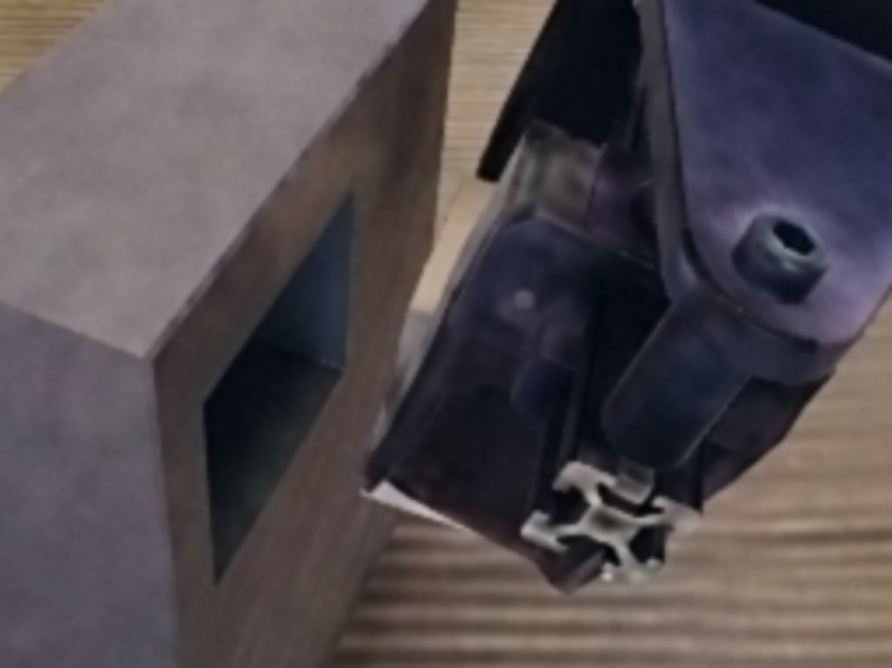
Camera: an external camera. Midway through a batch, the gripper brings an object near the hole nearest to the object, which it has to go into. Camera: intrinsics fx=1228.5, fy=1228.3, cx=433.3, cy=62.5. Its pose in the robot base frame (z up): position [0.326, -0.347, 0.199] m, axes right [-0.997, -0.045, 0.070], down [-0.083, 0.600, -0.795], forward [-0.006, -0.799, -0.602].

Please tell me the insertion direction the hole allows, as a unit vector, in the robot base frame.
[0.94, -0.34, 0.00]
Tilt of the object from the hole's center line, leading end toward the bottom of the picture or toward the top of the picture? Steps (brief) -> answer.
Leading end at (414, 325)
10 mm back along its center line: (494, 351)
If it were straight, that would be at (492, 353)
The difference has a component of 3.0 px toward the top of the picture
At about 8.64 px/mm, that's 3.0 / 8.64 = 0.3 mm
Its rear end leans asin(0.3 / 10) = 2° that way, so its leading end points toward the bottom of the picture
=> Down
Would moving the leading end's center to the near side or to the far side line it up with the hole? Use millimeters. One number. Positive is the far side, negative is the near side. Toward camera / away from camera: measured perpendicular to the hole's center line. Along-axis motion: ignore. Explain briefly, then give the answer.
Leading end at (414, 325), hole at (285, 384)
Gap along the axis ≈ 8.5 mm
Pushed straight in, it lands at (349, 301)
Its miss has a component of 30.2 px to the far side
Scale that way ≈ 2.4 px/mm
Offset = 30.2 / 2.4 = 12.6 mm
=> -12.6
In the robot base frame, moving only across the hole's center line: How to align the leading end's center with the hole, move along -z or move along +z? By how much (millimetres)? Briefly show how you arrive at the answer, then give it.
Move toward the bottom of the picture ≈ 11.2 mm, along [0.27, 0.75, -0.60]
Move to the far side ≈ -12.6 mm, along [-0.20, -0.57, -0.80]
z: 11.2 × -0.6 + -12.6 × -0.8 = 3.4 mm
=> 3.4 mm +z
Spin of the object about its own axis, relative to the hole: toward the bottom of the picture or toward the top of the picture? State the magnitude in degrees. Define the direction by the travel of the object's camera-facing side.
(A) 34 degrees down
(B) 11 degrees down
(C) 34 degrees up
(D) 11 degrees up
D
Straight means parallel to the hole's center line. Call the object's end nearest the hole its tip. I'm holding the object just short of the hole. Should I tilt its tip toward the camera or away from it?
Away from the camera.
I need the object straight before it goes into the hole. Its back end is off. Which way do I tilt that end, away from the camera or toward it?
Toward the camera.
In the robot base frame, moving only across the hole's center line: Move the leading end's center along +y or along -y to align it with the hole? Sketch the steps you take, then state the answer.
Move toward the bottom of the picture ≈ 11.2 mm, along [0.27, 0.75, -0.60]
Move to the far side ≈ -12.6 mm, along [-0.20, -0.57, -0.80]
y: 11.2 × 0.75 + -12.6 × -0.57 = 15.6 mm
=> +y
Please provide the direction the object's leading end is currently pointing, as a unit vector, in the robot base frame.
[0.97, -0.22, 0.10]
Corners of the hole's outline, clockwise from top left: (353, 187), (345, 369), (214, 589), (202, 404)
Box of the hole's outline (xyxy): [202, 187, 353, 589]
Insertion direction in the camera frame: [-0.92, -0.28, 0.26]
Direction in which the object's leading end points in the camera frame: [-0.95, -0.29, 0.11]
